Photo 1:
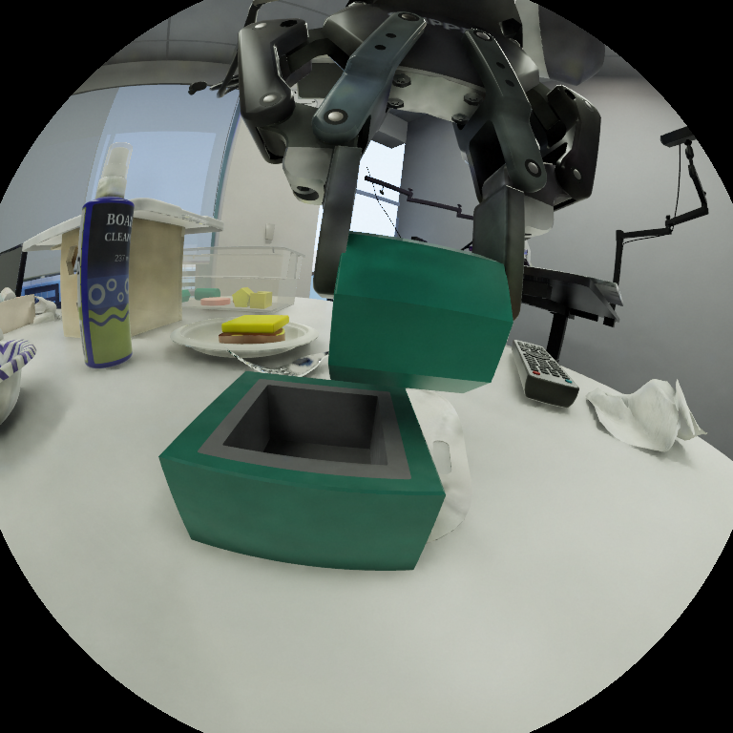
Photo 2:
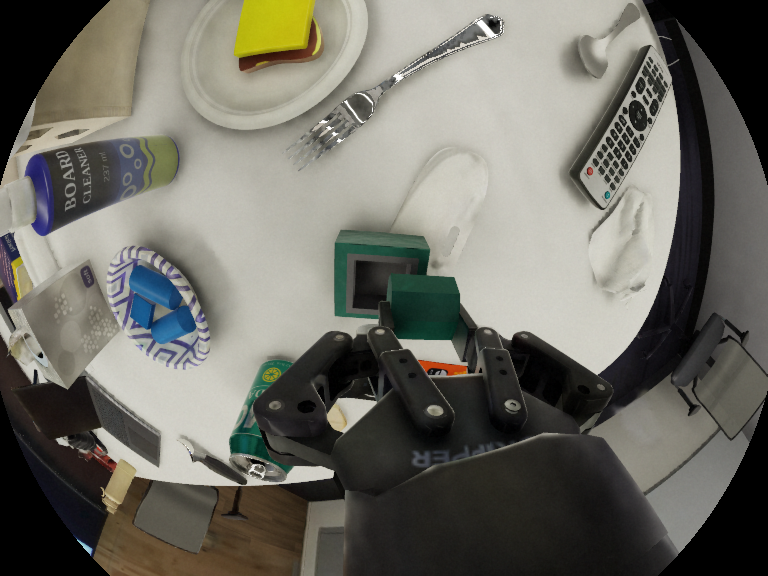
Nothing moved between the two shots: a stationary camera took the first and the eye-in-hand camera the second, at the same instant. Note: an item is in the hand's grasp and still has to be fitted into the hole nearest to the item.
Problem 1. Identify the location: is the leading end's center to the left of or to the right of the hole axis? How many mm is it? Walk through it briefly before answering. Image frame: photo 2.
Leading end at [416, 287], hole at [380, 287]
Gap along the axis ≈ 13.5 mm
Pushed straight in, it lands at [414, 279]
Its miss has a component of 34.6 px to the right
Scale that way ≈ 1.37 px/mm
Offset = 34.6 / 1.37 = 25.3 mm
Answer: Right, 25.3 mm
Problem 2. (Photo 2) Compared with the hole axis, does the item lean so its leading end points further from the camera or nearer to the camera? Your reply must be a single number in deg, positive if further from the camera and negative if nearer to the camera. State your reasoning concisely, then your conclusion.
If it were straight, the item would be seen about 29° from end-on
It's seen about 41° from end-on
Its back end leans 41 - 29 = 12° further from the camera, so its leading end points nearer to the camera
Answer: -12
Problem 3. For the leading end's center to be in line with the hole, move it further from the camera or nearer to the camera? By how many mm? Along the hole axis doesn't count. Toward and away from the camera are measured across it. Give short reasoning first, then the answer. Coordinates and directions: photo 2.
Photo 2: leading end at [416, 287], hole at [380, 287]
Photo 1: leading end at [397, 372], hole at [313, 417]
Let g be the gap along the axis, d the offset away from photo 2's camera, and s the offset to the right in photo 2
s ≈ 25.3 mm
In photo 2 it looks 0.6 mm out along the axis: 0.47 g + 0.88 d - 0.12 s = 0.6
In photo 1 it looks 14.3 mm out along the axis: 0.87 g - 0.49 d + 0.04 s = 14.3
Solving: g = 13.5 mm, d = -3.1 mm
Answer: Further, 3.1 mm
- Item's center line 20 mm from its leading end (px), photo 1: [410, 311]
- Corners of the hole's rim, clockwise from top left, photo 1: [267, 384], [377, 395], [388, 465], [222, 444]
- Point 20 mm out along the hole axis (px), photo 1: [316, 351]
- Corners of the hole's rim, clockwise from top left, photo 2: [354, 260], [411, 264], [404, 311], [352, 308]
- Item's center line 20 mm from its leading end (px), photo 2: [420, 308]
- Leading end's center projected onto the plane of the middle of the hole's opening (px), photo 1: [391, 411]
